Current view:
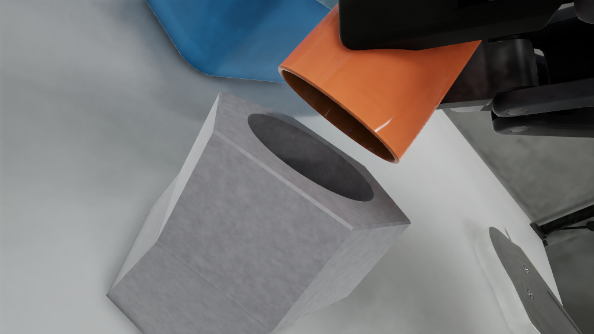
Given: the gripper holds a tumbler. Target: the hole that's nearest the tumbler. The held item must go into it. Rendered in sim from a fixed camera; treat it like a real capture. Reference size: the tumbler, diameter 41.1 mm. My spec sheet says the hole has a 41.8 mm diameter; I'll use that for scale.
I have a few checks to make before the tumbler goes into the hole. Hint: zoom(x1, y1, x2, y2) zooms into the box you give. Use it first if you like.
zoom(190, 10, 490, 310)
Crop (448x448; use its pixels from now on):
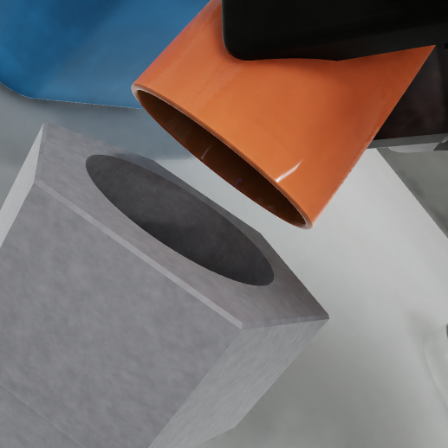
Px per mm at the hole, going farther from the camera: 1.3

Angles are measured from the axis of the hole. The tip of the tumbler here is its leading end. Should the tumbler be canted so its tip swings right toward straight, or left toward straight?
Right

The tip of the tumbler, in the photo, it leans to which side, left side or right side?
left
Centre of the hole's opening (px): (182, 214)
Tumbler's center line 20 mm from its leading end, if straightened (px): (283, 62)
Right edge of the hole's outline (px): (273, 274)
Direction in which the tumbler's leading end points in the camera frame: [-0.62, 0.78, 0.09]
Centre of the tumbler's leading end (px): (218, 161)
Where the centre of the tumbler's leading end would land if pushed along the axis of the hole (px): (183, 214)

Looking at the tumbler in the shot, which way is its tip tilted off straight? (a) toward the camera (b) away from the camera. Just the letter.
a

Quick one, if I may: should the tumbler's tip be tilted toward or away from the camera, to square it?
Away
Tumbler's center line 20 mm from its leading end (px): (287, 73)
